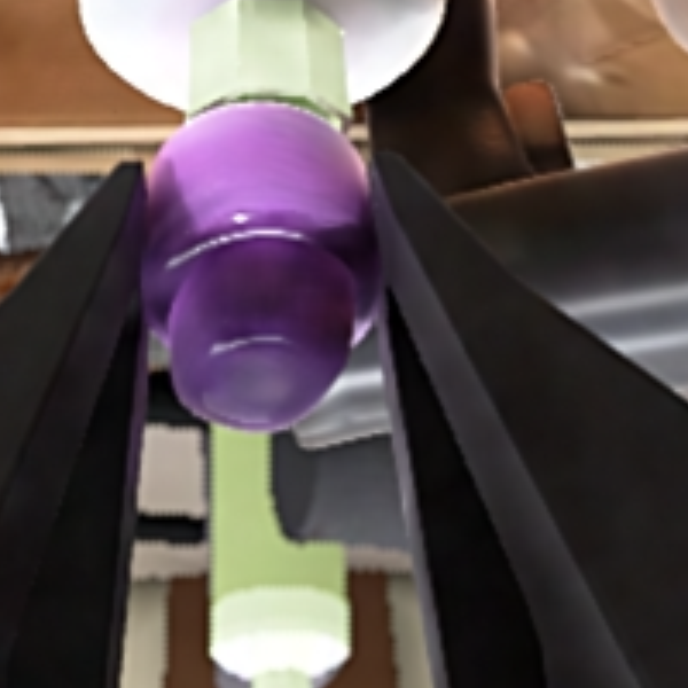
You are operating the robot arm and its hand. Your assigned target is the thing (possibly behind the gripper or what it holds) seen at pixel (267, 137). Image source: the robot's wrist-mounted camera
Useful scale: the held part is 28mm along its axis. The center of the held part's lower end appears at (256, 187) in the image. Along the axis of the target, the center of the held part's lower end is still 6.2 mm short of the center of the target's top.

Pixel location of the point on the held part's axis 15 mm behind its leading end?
(261, 279)
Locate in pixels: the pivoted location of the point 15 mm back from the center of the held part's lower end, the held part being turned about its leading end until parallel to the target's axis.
(259, 303)
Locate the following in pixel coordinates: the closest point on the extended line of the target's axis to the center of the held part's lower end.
(268, 179)
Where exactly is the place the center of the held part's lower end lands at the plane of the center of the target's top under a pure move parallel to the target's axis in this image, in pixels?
(255, 144)
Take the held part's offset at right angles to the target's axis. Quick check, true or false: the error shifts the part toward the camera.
False
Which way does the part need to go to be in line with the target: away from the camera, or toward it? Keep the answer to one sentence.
It needs to go toward the camera.
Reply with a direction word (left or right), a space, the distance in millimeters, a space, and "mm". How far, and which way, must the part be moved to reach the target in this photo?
right 1.5 mm
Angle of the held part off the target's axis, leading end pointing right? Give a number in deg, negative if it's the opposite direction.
-1
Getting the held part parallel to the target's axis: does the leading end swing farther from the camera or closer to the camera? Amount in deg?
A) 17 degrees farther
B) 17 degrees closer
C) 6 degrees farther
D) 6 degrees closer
B
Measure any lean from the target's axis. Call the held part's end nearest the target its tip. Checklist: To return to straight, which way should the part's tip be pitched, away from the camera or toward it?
The tip should be pitched 17° toward the camera.
